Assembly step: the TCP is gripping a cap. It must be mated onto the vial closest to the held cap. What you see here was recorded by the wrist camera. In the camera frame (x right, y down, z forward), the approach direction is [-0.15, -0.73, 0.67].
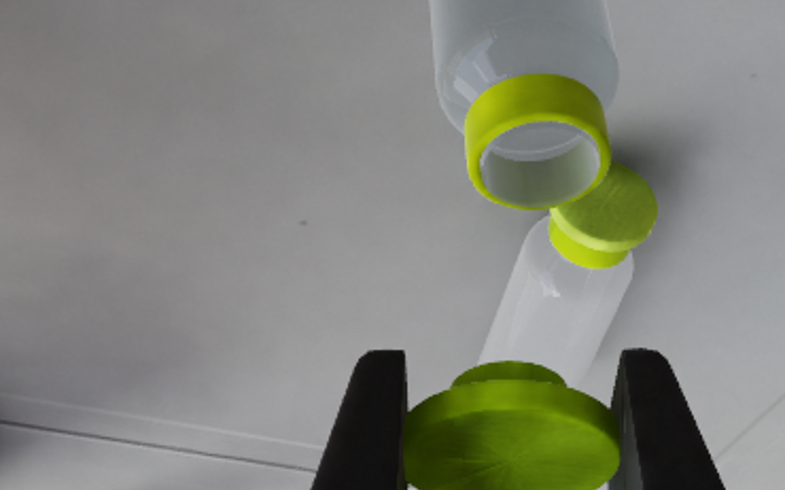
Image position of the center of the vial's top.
(540, 165)

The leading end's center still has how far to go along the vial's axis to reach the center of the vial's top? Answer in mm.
28.5 mm

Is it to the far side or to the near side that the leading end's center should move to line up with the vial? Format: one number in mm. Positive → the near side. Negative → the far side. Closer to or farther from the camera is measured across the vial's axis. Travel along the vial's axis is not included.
-5.7

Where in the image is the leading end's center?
(509, 389)

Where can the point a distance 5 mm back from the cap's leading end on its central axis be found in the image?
(509, 446)

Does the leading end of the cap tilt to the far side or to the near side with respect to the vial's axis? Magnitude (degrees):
3.5° to the near side

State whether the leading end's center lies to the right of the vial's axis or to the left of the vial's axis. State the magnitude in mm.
5.4 mm left

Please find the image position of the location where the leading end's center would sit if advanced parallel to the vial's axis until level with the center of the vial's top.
(479, 132)

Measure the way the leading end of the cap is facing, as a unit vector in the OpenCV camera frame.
[-0.05, -0.78, 0.62]

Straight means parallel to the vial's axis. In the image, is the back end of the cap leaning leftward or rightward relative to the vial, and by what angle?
Leftward, 5.5°

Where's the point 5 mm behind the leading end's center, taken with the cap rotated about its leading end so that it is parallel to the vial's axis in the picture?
(515, 443)
